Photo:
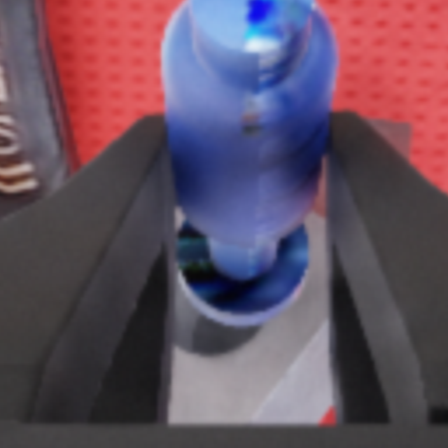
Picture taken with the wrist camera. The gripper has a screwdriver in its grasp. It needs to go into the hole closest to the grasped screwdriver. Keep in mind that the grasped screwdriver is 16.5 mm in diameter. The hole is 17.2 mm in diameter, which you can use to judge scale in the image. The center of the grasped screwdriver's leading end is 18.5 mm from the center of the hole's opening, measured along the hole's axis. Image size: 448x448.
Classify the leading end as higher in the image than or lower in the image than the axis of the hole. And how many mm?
2.3 mm lower
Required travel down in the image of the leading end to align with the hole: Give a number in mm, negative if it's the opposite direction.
-2.3
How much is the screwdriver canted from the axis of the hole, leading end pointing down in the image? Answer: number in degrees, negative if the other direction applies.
-3
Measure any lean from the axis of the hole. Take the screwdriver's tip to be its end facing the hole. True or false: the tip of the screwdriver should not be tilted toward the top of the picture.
True
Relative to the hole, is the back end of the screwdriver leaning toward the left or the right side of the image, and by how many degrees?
Toward the right side, 13 degrees
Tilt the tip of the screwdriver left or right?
Right
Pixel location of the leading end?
(242, 265)
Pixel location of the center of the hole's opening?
(212, 296)
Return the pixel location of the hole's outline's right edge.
(272, 291)
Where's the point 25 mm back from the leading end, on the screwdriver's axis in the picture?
(244, 207)
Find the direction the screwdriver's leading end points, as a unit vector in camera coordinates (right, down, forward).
[0.04, 0.30, 0.95]
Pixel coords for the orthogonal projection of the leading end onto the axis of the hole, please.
(179, 254)
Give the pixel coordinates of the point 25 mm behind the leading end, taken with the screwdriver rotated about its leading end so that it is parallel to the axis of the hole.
(195, 198)
